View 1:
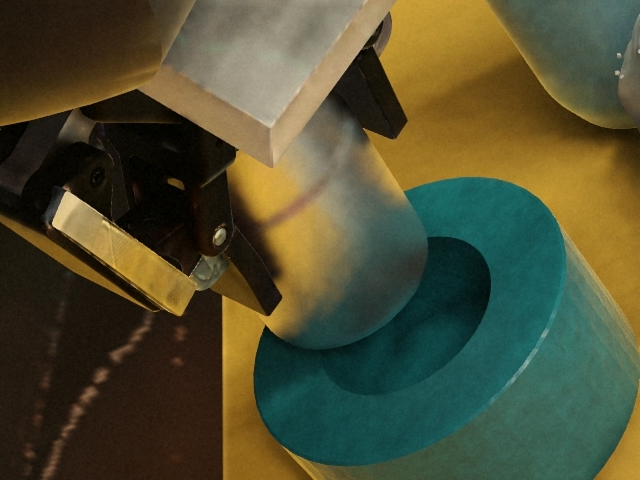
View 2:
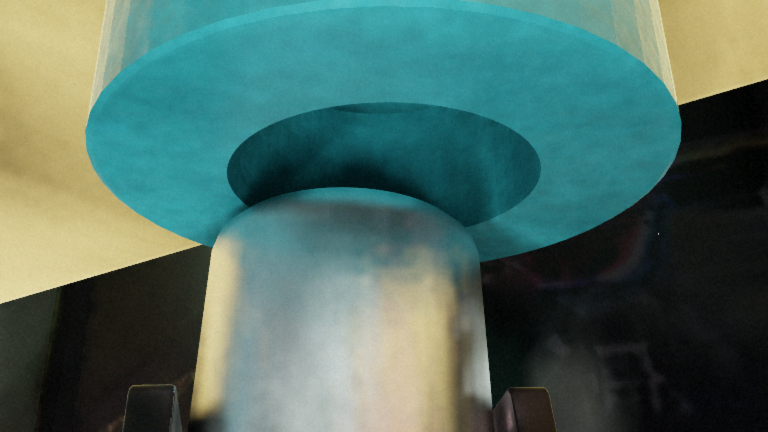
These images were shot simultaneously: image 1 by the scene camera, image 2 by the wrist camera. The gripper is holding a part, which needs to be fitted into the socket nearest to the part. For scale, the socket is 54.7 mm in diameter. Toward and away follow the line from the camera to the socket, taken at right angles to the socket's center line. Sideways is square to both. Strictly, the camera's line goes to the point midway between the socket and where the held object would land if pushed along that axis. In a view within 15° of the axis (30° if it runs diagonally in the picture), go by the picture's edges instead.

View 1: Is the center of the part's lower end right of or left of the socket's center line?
left

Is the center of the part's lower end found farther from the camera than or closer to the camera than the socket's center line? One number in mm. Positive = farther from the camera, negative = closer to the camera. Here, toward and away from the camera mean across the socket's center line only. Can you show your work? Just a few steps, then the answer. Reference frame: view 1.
View 1: leading end at [350, 281], socket at [403, 314]
View 2: leading end at [346, 241], socket at [384, 183]
Let g be the gap along the axis, d the offset away from view 1's camera, and s the offset to the right in view 1
s ≈ -5.6 mm
In view 1 it looks 16.8 mm out along the axis: 0.76 g + 0.64 d = 16.8
In view 2 it looks -7.8 mm across the axis (right is positive): -0.54 d - 0.84 s = -7.8
Solving: g = 2.6 mm, d = 23.2 mm
Answer: 23.2

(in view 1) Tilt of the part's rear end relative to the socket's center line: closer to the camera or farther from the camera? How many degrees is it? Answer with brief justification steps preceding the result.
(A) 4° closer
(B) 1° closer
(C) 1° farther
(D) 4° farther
If it were straight, the part would be seen about 52° from end-on
It's seen about 48° from end-on
Its rear end leans 52 - 48 = 4° closer to the camera, so its leading end points farther from the camera
Answer: A

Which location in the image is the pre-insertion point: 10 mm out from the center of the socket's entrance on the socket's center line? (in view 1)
[385, 292]

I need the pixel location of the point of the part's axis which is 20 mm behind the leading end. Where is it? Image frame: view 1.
[319, 239]

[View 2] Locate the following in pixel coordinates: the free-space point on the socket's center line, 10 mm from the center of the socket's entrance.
[384, 236]

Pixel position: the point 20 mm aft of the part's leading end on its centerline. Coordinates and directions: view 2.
[344, 335]

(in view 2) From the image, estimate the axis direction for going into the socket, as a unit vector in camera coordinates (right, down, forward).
[-0.01, -0.92, 0.39]

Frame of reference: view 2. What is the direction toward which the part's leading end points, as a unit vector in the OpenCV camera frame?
[0.00, -0.89, 0.46]

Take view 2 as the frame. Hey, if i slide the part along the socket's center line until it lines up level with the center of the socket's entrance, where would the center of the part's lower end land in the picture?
[346, 231]

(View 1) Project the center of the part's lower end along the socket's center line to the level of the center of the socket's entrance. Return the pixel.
[354, 286]

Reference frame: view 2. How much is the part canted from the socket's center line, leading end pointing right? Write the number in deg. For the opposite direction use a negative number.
1
